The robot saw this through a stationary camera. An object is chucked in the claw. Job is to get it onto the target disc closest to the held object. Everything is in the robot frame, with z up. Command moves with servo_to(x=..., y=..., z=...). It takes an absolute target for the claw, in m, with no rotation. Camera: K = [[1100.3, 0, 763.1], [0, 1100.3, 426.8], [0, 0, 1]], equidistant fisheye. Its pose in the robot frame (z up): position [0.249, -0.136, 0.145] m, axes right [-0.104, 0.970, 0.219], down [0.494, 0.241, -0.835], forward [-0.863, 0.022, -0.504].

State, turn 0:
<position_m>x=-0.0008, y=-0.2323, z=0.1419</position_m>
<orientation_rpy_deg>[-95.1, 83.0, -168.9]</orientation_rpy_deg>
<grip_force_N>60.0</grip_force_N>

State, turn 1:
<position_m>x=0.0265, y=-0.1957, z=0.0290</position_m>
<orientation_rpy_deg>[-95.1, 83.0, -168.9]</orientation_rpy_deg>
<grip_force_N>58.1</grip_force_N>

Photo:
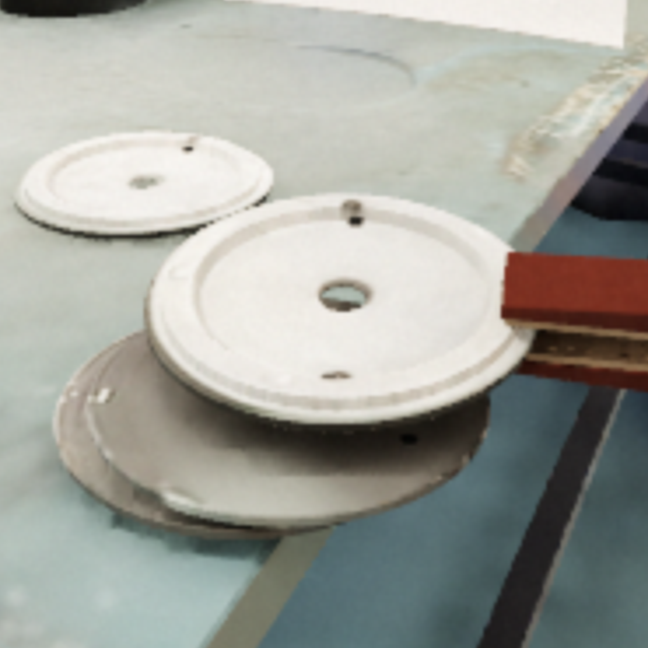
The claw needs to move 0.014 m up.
servo_to(x=0.0265, y=-0.1957, z=0.0430)
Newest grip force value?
58.1 N
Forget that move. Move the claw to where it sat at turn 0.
servo_to(x=-0.0008, y=-0.2323, z=0.1419)
